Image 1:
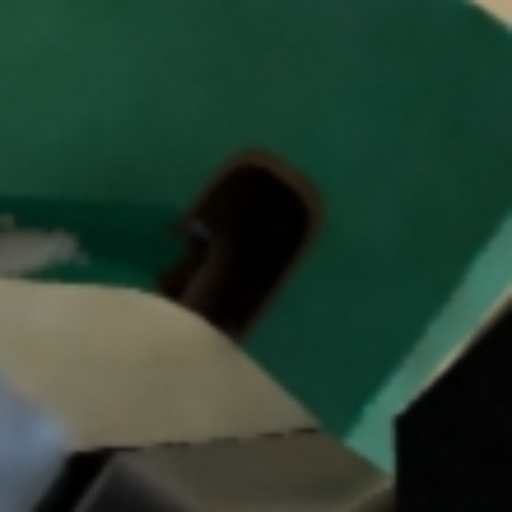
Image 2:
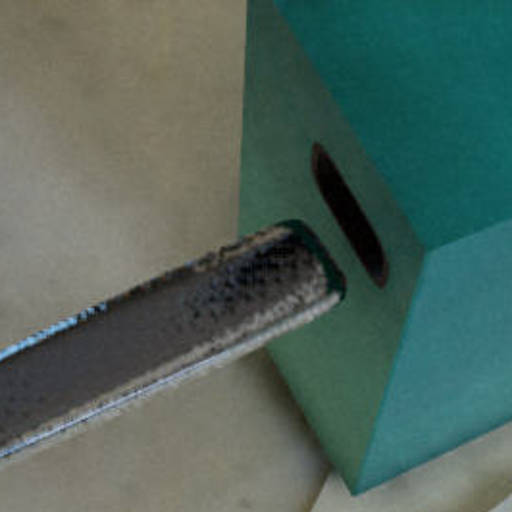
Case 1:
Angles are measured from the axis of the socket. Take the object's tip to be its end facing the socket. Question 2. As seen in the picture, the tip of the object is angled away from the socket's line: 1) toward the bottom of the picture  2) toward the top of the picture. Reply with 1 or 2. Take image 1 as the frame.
2
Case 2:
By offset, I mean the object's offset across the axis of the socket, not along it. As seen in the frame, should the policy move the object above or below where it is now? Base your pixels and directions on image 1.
Above
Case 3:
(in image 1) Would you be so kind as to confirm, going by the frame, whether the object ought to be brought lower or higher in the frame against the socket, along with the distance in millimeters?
Higher, 2.3 mm
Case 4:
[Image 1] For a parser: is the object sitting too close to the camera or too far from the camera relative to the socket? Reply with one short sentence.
It is too far from the camera.
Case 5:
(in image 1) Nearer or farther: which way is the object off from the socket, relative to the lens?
Farther
